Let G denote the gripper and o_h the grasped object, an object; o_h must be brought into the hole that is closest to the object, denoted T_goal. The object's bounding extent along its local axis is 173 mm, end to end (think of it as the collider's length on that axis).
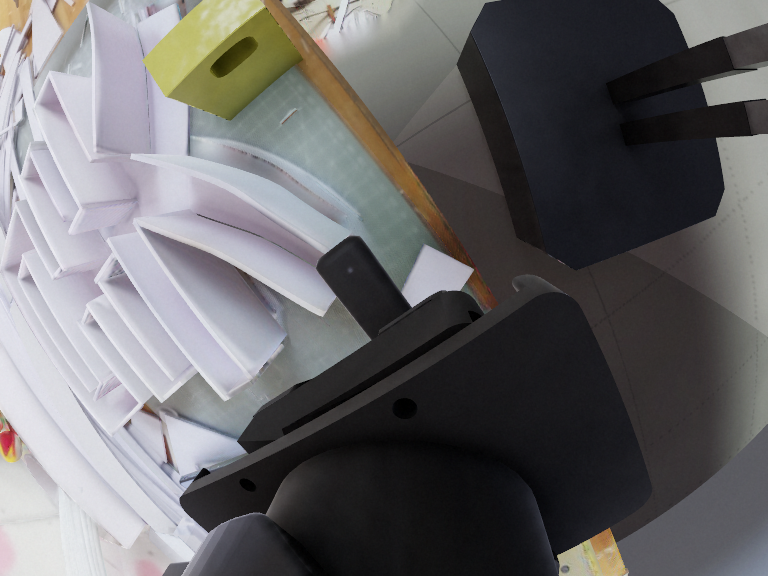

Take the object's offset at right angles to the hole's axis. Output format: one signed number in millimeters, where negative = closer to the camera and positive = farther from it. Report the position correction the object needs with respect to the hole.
2
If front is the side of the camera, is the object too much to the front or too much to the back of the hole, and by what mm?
Too much to the front, 2 mm.
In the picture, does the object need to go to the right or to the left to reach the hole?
It needs to go to the right.
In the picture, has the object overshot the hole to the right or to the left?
It has overshot to the left.
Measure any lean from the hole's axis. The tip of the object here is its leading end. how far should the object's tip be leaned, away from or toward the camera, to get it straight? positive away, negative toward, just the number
-4.0°
